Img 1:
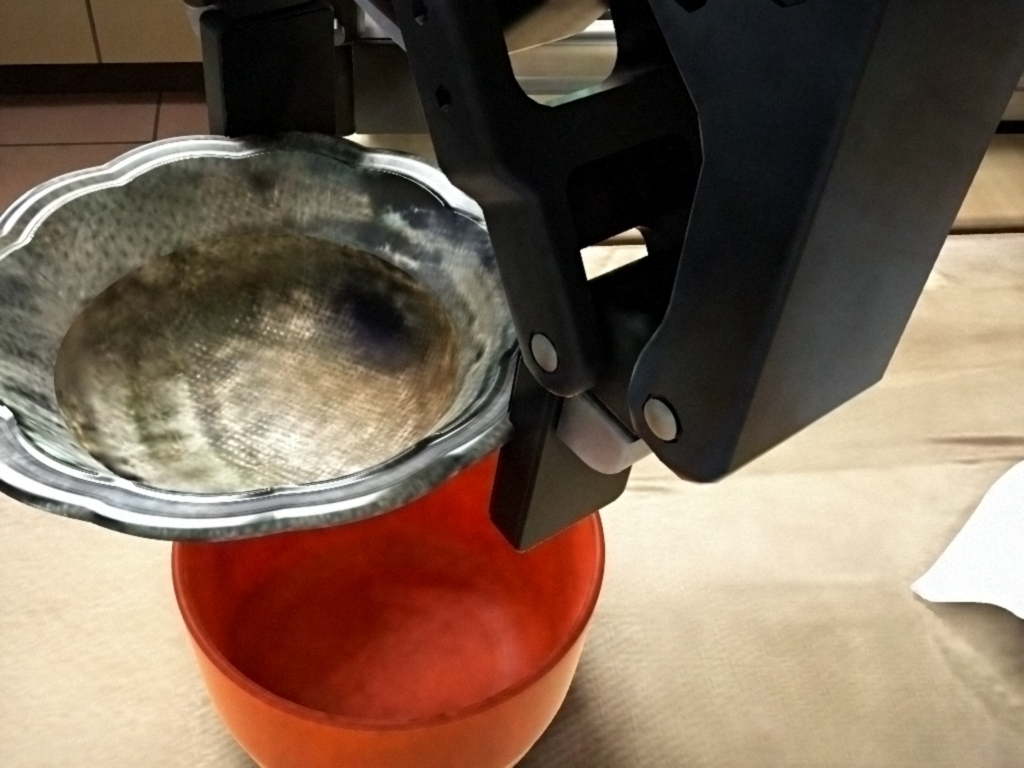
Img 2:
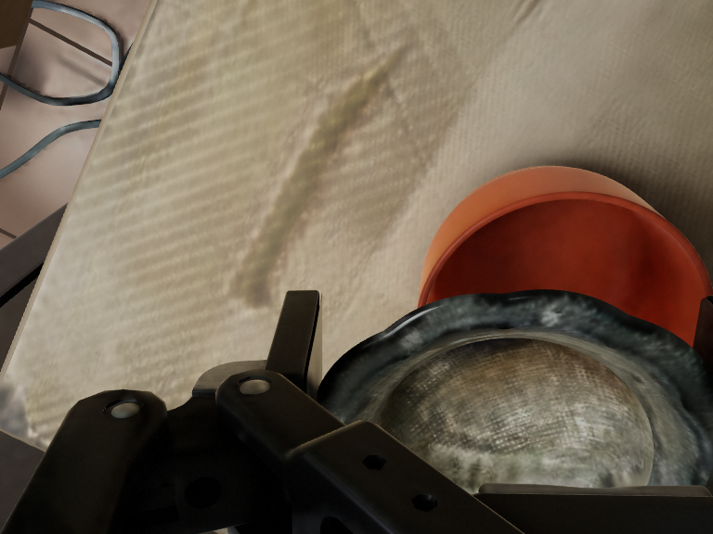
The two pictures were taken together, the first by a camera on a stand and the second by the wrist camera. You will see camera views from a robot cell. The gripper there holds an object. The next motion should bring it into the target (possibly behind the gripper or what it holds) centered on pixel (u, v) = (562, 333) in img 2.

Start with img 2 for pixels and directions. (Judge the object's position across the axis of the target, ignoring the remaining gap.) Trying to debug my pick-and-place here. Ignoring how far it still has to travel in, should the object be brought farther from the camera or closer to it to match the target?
Closer

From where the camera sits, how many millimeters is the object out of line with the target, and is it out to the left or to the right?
19.4 mm, to the left
